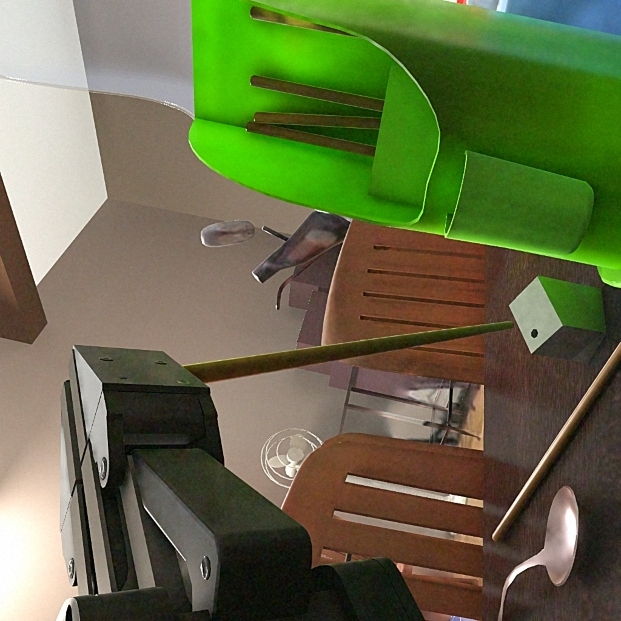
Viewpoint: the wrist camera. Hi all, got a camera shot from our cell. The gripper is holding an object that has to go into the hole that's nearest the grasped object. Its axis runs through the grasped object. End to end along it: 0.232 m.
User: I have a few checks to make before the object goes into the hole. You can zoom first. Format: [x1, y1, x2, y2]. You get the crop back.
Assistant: [470, 280, 600, 410]
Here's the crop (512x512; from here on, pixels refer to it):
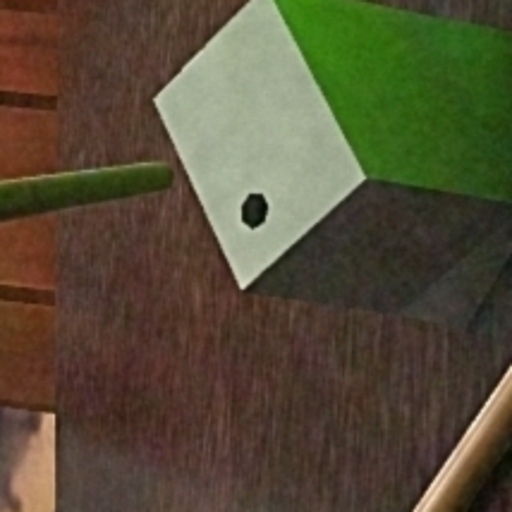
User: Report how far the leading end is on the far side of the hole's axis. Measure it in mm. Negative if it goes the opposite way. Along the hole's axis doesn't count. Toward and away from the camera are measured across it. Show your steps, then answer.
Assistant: Leading end at [159, 176], hole at [254, 210]
Gap along the axis ≈ 24.3 mm
Pushed straight in, it lands at [289, 198]
Its miss has a component of 31.9 px towards the camera
Scale that way ≈ 5.04 px/mm
Offset = 31.9 / 5.04 = 6.3 mm
Answer: -6.3
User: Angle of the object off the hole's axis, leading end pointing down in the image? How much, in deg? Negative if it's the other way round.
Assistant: -9
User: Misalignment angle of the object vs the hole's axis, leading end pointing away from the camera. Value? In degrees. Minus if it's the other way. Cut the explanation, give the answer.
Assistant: 22
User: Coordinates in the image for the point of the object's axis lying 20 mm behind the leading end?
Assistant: [88, 187]
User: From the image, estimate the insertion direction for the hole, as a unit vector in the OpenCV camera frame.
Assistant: [0.91, 0.14, 0.40]
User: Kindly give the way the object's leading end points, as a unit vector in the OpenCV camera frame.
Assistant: [0.71, -0.06, 0.70]
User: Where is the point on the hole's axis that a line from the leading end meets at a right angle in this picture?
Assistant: [126, 189]
